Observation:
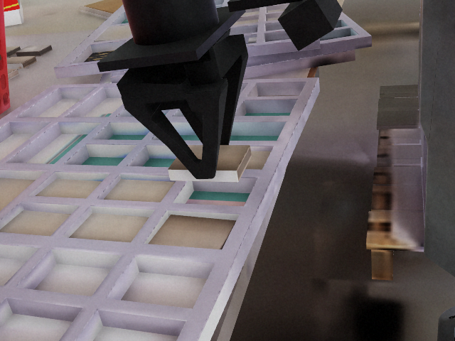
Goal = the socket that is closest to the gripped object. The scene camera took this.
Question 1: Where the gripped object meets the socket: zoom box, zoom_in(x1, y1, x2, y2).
zoom_in(150, 90, 310, 250)
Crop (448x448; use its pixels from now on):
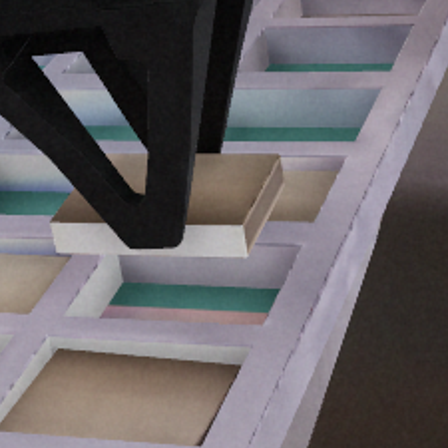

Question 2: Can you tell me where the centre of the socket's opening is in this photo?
(183, 280)

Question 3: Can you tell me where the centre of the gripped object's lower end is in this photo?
(172, 219)

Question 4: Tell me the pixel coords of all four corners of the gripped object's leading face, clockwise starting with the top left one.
(106, 184), (285, 185), (247, 259), (56, 254)

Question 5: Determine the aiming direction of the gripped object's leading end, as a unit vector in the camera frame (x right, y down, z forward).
[0.15, 0.86, 0.48]

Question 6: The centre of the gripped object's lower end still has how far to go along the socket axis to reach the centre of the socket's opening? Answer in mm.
20.1 mm

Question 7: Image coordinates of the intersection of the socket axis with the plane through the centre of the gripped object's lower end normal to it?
(172, 215)

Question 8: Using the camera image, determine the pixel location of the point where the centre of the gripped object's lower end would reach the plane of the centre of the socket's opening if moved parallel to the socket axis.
(184, 284)

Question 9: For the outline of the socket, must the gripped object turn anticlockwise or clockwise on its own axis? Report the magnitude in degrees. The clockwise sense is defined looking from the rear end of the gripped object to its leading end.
1 deg clockwise

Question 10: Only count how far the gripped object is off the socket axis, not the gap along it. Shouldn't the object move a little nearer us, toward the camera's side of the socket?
No

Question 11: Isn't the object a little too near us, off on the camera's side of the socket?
Yes
